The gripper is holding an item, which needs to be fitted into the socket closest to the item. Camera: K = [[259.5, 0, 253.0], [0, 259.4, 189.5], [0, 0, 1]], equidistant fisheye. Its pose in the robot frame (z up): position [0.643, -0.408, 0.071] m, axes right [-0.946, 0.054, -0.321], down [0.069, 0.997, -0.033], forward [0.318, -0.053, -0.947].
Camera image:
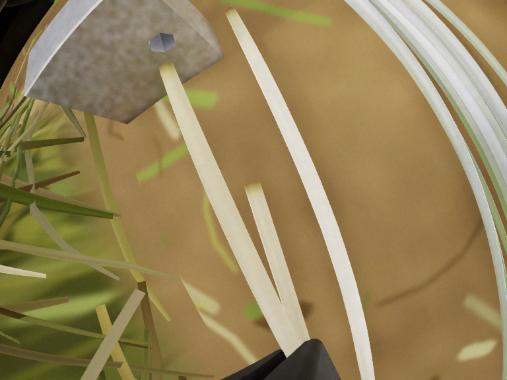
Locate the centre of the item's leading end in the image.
[166, 67]
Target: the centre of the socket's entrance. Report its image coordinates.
[162, 42]
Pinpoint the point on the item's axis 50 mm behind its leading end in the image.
[253, 258]
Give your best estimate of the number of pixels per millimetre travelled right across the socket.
3.6
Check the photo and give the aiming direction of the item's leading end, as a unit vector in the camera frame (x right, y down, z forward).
[-0.44, -0.89, 0.11]
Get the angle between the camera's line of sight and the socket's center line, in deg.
44 degrees
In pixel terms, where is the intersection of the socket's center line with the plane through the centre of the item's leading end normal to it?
[170, 71]
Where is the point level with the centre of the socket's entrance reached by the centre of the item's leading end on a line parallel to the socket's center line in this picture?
[158, 38]
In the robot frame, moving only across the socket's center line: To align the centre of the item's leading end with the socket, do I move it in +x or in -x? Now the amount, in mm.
+x, 0.2 mm
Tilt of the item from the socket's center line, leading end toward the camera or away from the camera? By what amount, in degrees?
Toward, 1 degree
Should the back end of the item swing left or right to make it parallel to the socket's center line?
Left
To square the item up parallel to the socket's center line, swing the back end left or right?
Left
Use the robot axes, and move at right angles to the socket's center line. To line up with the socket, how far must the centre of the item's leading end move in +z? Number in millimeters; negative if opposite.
-2.1
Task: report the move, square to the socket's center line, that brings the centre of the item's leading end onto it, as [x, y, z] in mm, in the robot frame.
[0.2, 0.1, -2.1]
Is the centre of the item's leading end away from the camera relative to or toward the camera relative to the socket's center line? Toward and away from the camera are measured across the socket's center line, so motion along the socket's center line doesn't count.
Toward
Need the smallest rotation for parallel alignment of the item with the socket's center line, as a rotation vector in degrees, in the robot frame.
[3, 1, -5]
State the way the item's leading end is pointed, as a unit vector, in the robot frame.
[0.39, -0.92, 0.06]
